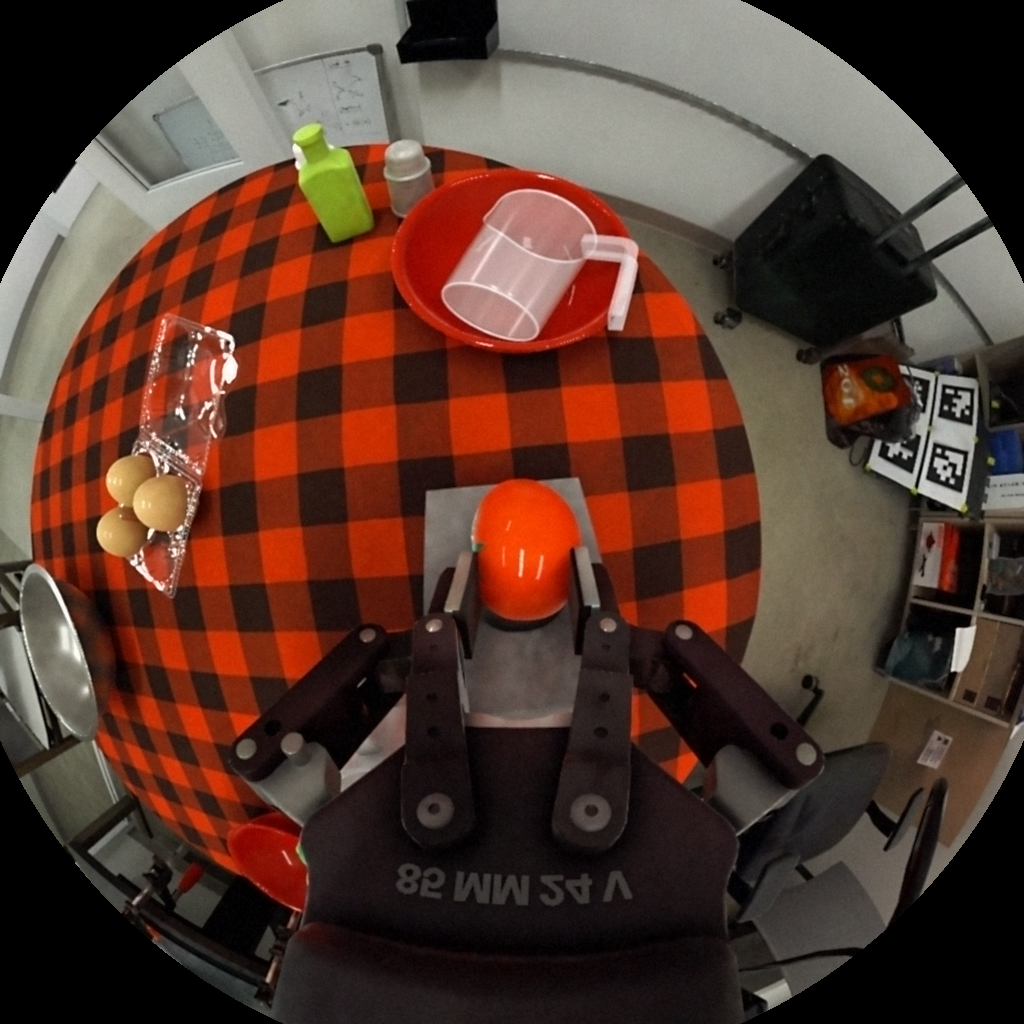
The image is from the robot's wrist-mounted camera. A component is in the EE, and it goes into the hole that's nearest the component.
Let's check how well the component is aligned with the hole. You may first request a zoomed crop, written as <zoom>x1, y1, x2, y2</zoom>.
<zoom>420, 470, 640, 690</zoom>
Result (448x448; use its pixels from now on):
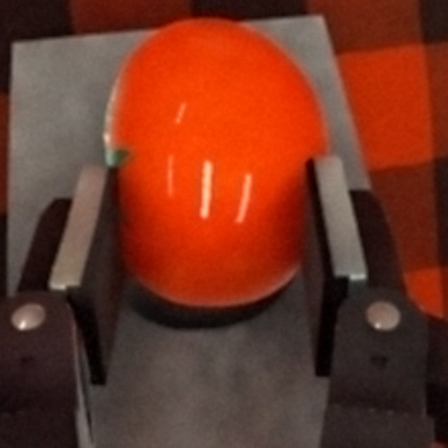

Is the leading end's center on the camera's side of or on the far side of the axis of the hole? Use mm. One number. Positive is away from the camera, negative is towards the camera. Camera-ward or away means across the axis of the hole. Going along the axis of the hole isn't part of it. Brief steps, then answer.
Leading end at (212, 165), hole at (202, 197)
Gap along the axis ≈ 15.6 mm
Pushed straight in, it lands at (211, 202)
Its miss has a component of 4.6 px towards the camera
Scale that way ≈ 3.94 px/mm
Offset = 4.6 / 3.94 = 1.2 mm
Answer: -1.2

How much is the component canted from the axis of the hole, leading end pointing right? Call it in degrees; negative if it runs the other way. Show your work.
Leading end at (212, 165)
20 mm back along its center line: (228, 114)
If it were straight, that would be at (214, 108)
The difference has a component of 14.0 px right
At about 5.46 px/mm, that's 14.0 / 5.46 = 2.6 mm
Its back end leans asin(2.6 / 20) = 7° that way, so its leading end points left
Answer: -7

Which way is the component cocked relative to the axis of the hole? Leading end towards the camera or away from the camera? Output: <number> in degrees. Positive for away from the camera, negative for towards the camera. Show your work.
Leading end at (212, 165)
20 mm back along its center line: (228, 114)
If it were straight, that would be at (214, 108)
The difference has a component of 4.8 px towards the camera
At about 4.45 px/mm, that's 4.8 / 4.45 = 1.1 mm
Its back end leans asin(1.1 / 20) = 3° that way, so its leading end points away from the camera
Answer: 3
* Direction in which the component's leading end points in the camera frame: [-0.12, 0.55, 0.82]
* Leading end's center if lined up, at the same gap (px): (203, 160)
